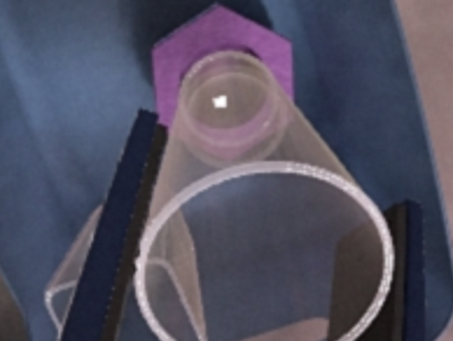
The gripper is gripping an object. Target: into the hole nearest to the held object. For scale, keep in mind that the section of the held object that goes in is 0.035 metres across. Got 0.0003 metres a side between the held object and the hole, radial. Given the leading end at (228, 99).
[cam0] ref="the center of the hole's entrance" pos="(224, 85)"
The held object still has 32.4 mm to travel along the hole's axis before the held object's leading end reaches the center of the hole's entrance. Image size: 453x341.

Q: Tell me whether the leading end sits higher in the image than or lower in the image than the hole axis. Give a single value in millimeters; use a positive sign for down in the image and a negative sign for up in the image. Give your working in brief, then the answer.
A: Leading end at (228, 99), hole at (224, 85)
Gap along the axis ≈ 32.4 mm
Pushed straight in, it lands at (224, 84)
Its miss has a component of 0.5 px up in the image
Scale that way ≈ 2.5 px/mm
Offset = 0.5 / 2.5 = 0.2 mm
Answer: -0.2
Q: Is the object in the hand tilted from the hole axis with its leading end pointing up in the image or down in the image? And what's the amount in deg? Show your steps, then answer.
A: Leading end at (228, 99)
50 mm back along its center line: (241, 157)
If it were straight, that would be at (240, 133)
The difference has a component of 24.0 px down in the image
At about 3.79 px/mm, that's 24.0 / 3.79 = 6.3 mm
Its tail end leans asin(6.3 / 50) = 7° that way, so its leading end points up in the image
Answer: Up, 7°
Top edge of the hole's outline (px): (223, 40)
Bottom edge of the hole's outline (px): (224, 129)
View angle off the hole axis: 9°
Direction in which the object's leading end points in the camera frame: [-0.09, -0.37, 0.92]
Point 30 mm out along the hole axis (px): (228, 98)
